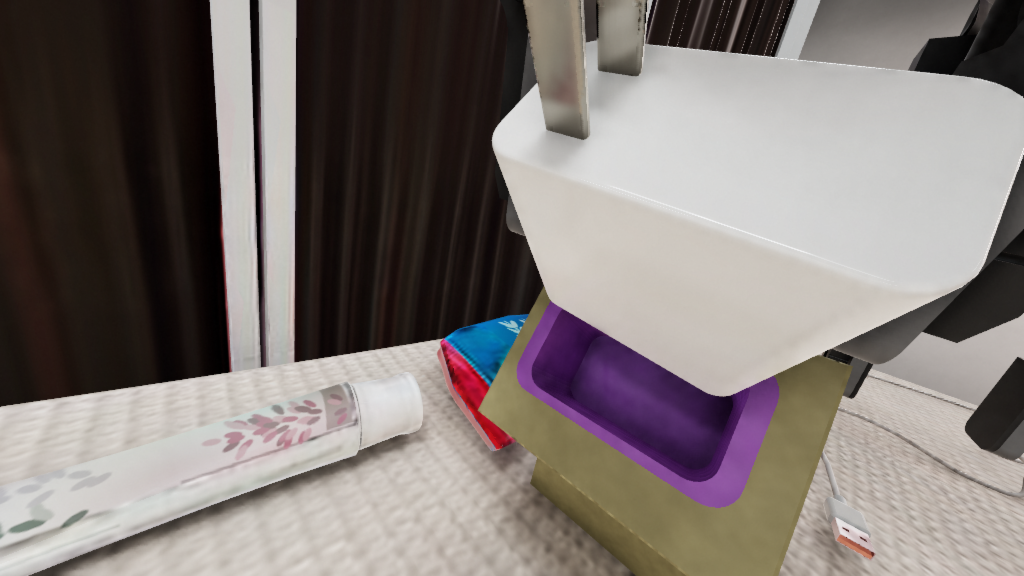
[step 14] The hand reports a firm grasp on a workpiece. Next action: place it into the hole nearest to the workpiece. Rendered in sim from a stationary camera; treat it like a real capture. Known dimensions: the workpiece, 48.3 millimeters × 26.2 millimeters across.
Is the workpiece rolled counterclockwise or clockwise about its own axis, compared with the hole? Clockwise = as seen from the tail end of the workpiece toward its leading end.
clockwise

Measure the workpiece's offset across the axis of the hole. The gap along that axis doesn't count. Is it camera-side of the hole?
No.

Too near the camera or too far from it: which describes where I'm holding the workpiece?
Too far from it.

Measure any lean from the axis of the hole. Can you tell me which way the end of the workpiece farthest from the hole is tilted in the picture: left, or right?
Right

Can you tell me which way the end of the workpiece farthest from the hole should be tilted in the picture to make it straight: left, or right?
Left

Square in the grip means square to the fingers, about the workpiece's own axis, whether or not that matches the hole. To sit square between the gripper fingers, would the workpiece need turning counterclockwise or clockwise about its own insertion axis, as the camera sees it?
Counterclockwise

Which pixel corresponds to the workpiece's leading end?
[648, 300]

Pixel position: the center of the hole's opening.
[623, 376]

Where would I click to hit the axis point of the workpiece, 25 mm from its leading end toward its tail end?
[664, 242]

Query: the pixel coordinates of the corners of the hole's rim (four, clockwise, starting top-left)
[567, 298], [757, 373], [708, 494], [524, 379]

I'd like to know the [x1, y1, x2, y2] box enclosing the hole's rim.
[524, 298, 757, 494]

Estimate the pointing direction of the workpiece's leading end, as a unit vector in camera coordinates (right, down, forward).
[0.26, 0.45, 0.86]

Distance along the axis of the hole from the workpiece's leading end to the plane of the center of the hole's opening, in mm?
Hard to tell from nearly end-on: about 8 to 19 mm. A look from the side would help.

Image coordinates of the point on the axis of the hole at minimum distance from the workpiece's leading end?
[615, 369]

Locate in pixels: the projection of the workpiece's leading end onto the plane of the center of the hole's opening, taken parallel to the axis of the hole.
[653, 314]
